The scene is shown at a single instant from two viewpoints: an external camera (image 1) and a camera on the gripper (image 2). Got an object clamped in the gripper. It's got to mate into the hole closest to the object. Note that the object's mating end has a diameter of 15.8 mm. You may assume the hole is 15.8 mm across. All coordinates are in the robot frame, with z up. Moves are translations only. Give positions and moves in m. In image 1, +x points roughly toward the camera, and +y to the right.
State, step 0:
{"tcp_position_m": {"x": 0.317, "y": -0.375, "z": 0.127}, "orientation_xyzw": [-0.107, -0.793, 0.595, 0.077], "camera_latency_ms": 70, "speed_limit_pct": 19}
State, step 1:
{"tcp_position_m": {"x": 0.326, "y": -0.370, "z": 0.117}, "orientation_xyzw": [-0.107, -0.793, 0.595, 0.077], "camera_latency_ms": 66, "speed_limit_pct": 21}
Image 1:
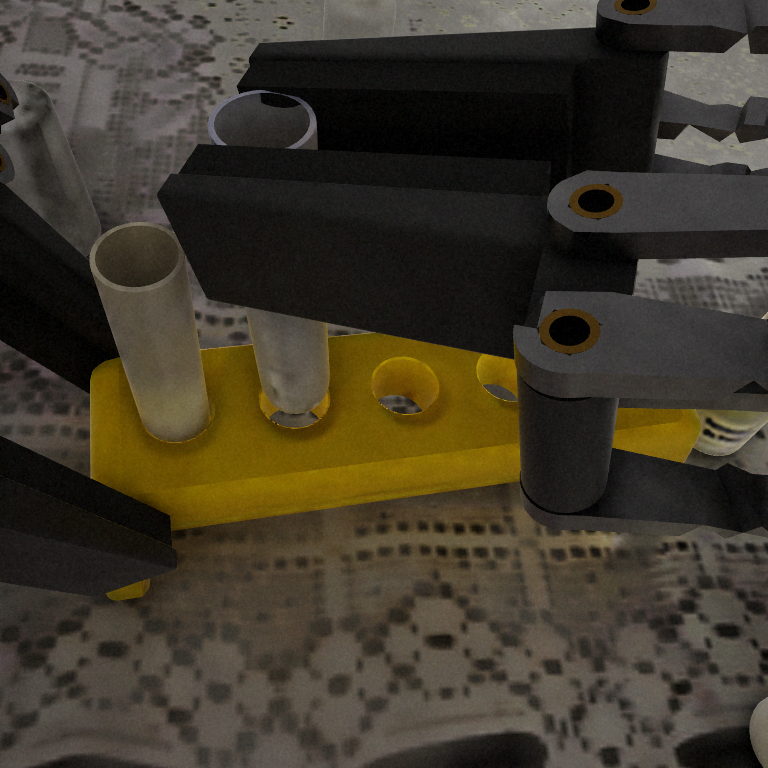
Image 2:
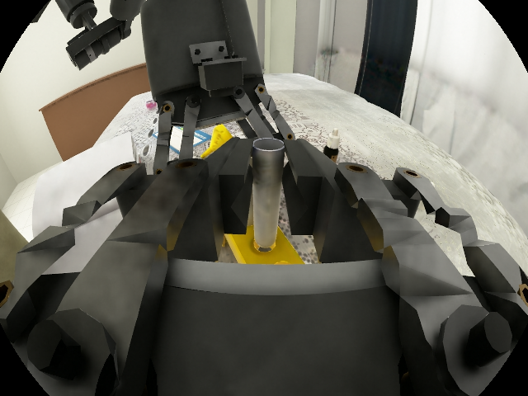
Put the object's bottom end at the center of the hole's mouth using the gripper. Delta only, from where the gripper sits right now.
{"x": 0.000, "y": -0.001, "z": -0.001}

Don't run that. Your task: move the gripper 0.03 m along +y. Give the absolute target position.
{"x": 0.326, "y": -0.340, "z": 0.117}
